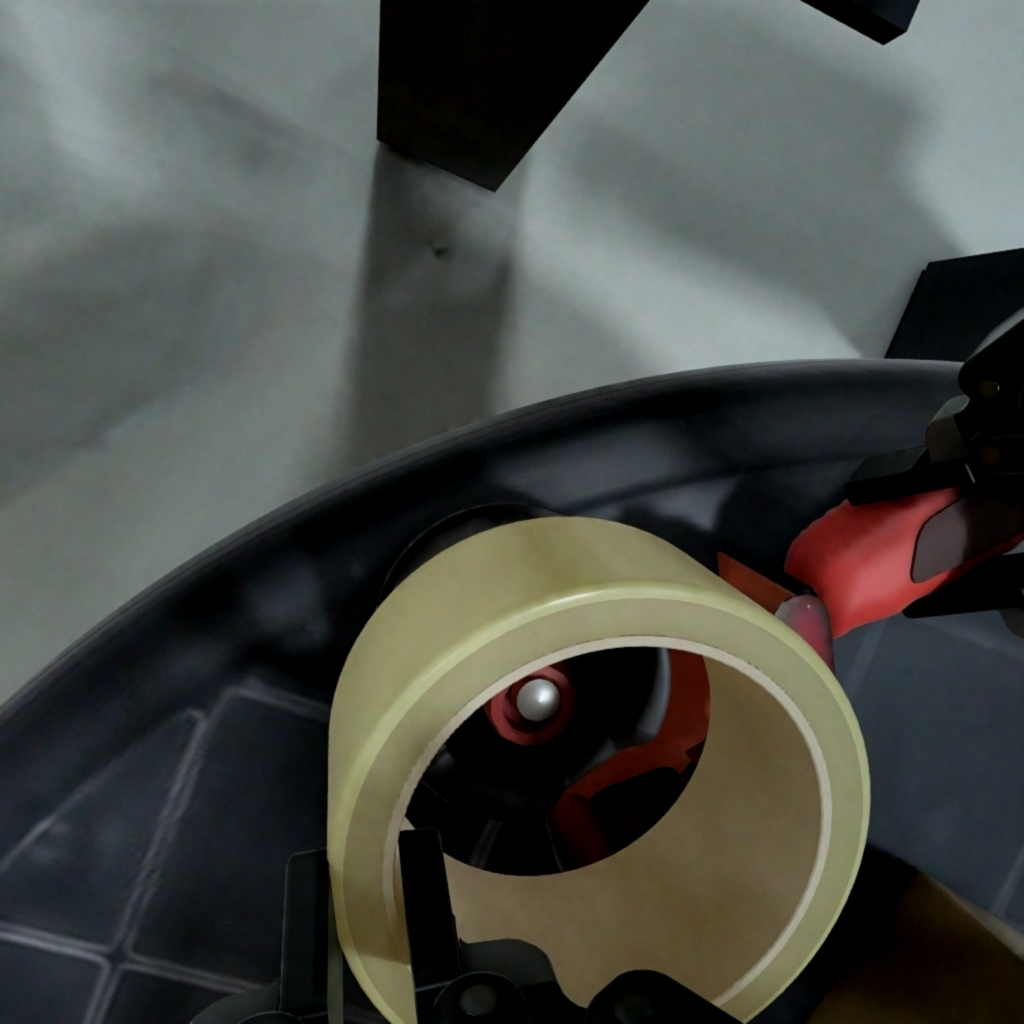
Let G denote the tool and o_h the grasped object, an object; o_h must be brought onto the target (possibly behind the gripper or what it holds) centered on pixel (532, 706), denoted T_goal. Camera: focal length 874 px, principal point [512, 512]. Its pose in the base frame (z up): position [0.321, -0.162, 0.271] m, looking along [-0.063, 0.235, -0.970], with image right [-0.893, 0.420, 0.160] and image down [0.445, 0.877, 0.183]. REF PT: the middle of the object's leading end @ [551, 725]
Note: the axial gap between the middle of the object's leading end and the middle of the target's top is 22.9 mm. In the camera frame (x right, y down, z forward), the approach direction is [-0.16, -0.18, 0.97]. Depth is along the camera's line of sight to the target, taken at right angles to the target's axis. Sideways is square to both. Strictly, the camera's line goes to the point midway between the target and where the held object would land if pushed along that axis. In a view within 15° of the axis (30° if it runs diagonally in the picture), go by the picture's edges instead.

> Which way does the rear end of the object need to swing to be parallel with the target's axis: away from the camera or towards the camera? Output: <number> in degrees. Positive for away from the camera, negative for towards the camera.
-3
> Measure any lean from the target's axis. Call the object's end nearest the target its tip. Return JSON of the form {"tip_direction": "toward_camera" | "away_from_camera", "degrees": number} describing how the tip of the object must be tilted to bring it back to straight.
{"tip_direction": "away_from_camera", "degrees": 3}
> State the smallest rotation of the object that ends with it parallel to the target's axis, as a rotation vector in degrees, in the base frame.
[3, 1, 0]
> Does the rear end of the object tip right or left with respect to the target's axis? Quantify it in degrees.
right, 1°
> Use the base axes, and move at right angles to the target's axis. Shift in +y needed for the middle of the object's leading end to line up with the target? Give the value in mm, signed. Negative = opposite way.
4.5
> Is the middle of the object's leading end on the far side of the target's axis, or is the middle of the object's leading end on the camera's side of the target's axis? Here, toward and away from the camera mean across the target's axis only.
camera's side
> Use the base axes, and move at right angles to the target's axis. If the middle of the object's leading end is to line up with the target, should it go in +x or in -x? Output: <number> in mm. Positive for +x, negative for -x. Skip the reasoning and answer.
2.1
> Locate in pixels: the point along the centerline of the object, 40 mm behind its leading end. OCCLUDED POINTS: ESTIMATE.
[603, 826]
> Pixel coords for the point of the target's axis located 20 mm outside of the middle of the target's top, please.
[548, 740]
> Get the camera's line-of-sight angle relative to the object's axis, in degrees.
30°
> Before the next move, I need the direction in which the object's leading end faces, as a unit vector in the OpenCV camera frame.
[-0.19, -0.23, 0.95]
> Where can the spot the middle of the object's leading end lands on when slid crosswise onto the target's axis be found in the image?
[551, 746]
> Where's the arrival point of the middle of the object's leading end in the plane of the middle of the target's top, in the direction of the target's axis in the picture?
[532, 687]
